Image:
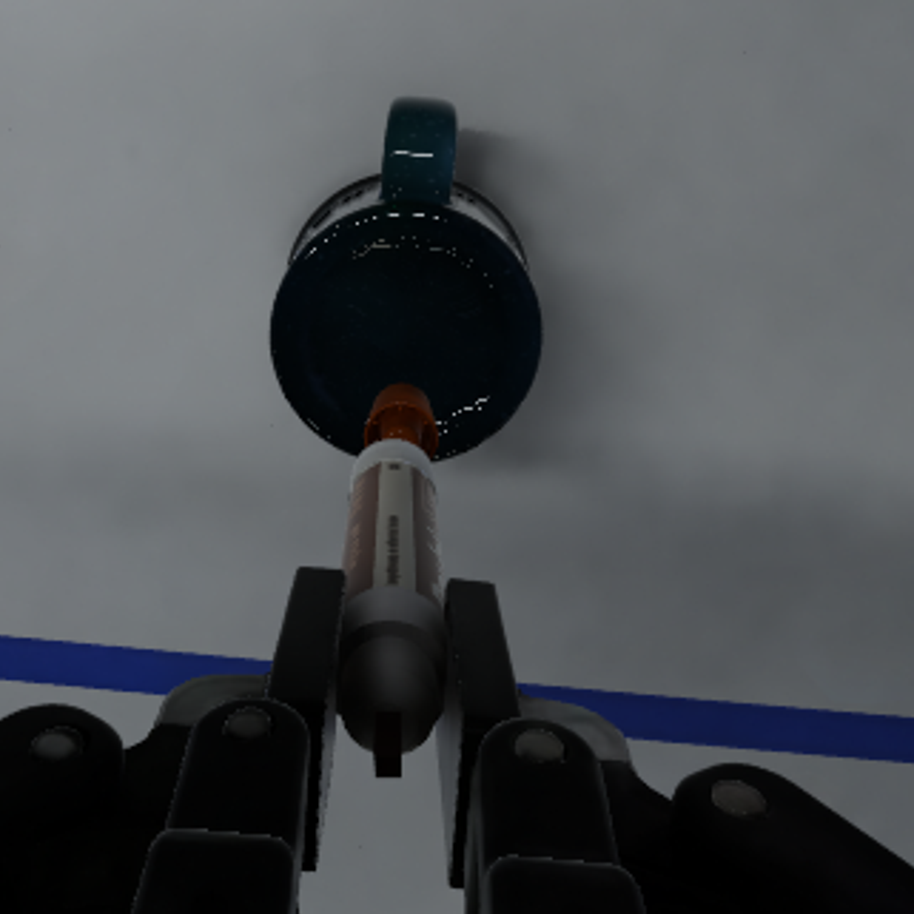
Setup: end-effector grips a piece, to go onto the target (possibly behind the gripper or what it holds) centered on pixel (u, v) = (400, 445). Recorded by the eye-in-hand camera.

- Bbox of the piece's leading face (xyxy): [352, 438, 434, 518]
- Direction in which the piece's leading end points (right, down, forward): [0.06, -0.16, 0.99]
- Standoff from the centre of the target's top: 23 mm
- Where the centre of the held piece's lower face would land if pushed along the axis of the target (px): [394, 443]
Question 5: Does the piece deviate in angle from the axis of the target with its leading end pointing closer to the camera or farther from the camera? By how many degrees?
Farther, 4 degrees
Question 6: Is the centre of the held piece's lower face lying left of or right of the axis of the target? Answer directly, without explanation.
Left
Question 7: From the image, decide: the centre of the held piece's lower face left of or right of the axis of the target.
Left
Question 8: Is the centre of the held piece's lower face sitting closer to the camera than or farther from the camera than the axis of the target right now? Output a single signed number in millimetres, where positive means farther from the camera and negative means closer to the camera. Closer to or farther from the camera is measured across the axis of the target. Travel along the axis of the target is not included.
0
